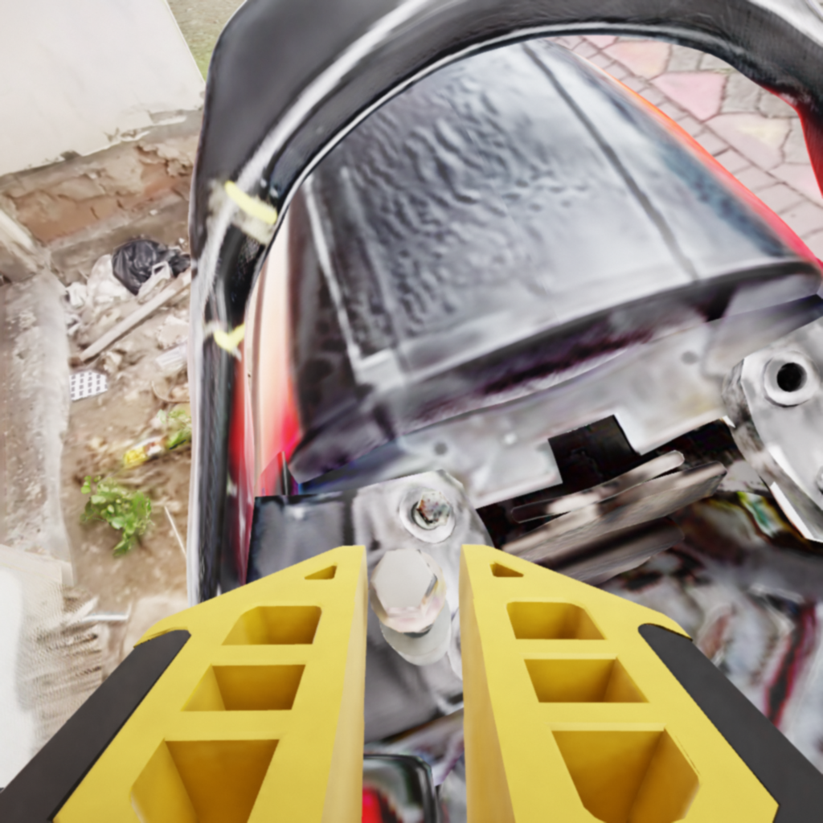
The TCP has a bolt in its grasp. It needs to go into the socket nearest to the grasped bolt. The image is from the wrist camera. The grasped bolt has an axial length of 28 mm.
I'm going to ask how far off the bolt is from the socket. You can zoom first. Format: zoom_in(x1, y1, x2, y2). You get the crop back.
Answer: zoom_in(380, 560, 480, 660)
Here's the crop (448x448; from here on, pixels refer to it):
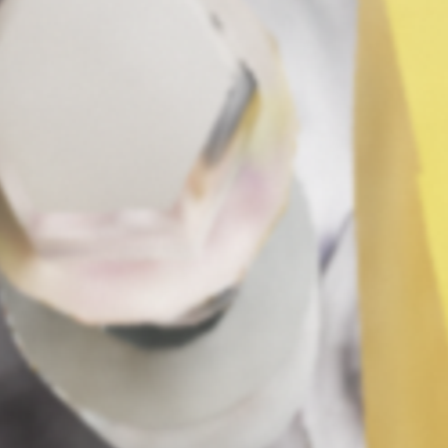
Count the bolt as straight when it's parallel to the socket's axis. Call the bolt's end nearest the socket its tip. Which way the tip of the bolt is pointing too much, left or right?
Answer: It points too much to the right.
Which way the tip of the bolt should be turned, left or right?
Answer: It should be turned to the left.
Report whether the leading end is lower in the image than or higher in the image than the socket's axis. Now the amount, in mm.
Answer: 0 mm
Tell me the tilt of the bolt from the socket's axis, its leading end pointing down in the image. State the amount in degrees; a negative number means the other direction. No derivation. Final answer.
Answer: 3
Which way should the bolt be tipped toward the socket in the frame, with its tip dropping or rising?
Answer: rising
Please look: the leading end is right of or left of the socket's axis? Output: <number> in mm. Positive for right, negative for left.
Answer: 1
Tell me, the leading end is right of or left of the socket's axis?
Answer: right
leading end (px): (176, 247)
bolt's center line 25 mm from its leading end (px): (116, 112)
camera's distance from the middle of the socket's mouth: 11.7 cm
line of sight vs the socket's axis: 9°
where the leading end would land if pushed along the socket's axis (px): (178, 253)
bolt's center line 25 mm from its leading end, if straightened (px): (141, 147)
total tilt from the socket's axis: 4°
